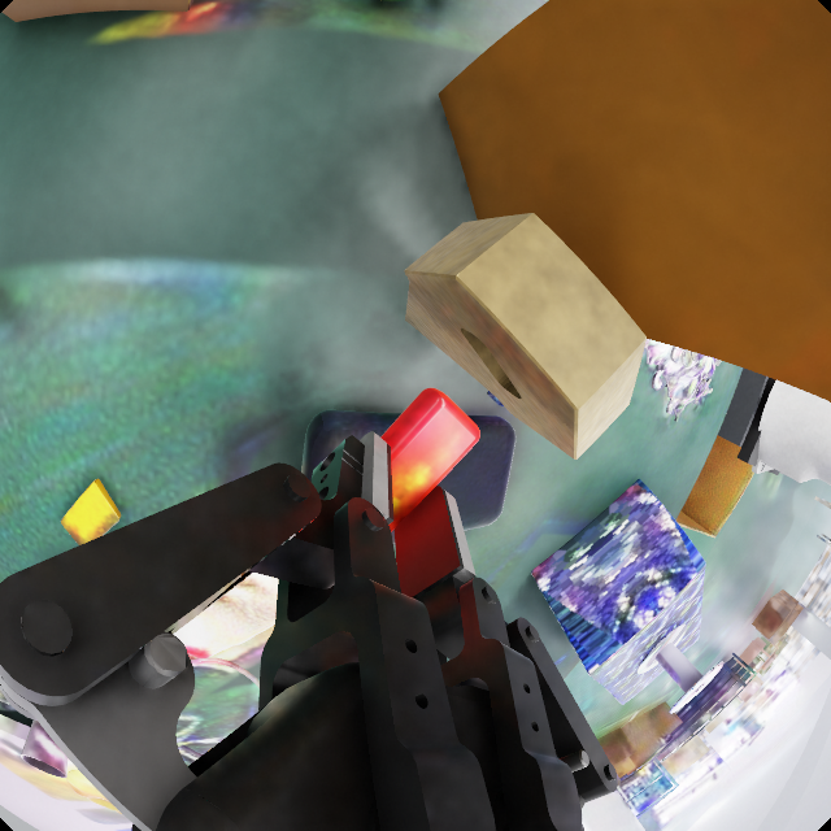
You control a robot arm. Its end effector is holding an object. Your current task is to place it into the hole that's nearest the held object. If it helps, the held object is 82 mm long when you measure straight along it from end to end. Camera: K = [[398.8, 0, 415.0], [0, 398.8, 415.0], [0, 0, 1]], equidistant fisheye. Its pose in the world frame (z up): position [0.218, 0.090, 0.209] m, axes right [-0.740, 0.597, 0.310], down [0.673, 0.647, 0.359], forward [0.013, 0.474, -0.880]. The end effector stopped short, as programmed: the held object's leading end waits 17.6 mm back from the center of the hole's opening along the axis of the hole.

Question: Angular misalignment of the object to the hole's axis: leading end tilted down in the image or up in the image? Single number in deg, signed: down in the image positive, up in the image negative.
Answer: -5
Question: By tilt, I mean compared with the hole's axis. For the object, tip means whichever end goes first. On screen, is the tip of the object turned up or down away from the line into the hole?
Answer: up
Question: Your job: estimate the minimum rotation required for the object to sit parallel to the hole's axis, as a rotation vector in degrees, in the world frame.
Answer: [0, 1, -6]
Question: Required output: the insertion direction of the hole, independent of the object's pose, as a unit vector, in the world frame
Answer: [-1.00, 0.00, 0.00]
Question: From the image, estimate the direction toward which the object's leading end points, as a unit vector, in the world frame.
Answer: [-0.99, -0.10, -0.01]
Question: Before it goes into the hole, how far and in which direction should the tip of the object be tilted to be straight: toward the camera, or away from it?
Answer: 3° away from the camera
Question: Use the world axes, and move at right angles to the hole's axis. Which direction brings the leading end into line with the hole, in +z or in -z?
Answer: -z
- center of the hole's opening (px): [491, 364]
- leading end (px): [459, 407]
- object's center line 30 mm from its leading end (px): [396, 476]
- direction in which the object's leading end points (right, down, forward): [0.67, -0.74, -0.05]
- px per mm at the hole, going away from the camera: 0.6
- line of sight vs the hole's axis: 78°
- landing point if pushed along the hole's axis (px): [499, 371]
